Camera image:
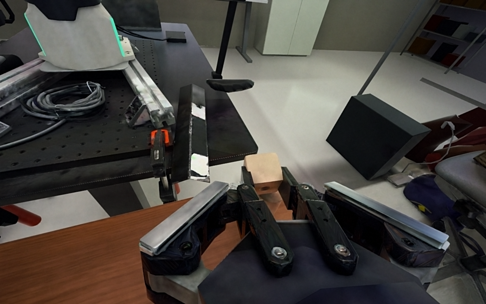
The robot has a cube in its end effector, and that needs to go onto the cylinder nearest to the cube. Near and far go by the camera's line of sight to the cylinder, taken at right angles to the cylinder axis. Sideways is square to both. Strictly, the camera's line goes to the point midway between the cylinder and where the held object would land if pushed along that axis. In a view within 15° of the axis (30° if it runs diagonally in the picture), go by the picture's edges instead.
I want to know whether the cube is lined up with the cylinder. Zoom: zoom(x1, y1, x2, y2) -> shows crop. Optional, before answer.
zoom(210, 130, 310, 230)
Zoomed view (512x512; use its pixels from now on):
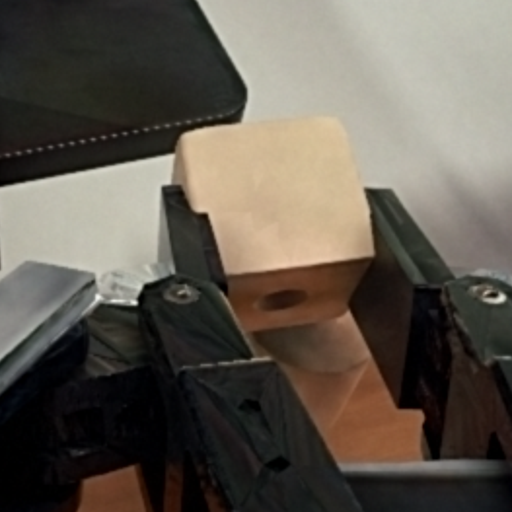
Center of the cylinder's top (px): [311, 306]
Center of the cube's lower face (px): [253, 261]
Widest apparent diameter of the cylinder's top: 151 px
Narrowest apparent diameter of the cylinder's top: 118 px
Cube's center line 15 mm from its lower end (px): [265, 228]
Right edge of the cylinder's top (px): [383, 333]
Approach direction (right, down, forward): [-0.12, 0.70, 0.70]
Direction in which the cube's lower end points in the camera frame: [-0.06, 0.53, 0.85]
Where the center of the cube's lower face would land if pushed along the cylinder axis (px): [247, 280]
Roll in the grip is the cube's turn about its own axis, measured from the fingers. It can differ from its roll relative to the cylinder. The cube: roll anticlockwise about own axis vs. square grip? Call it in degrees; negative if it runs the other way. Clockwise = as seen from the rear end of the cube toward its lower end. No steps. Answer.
7.4
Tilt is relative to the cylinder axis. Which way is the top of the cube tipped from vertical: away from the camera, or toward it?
toward
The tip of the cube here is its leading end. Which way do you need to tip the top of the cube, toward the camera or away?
away
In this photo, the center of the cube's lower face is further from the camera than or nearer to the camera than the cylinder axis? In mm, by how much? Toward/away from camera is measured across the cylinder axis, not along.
0.4 mm further
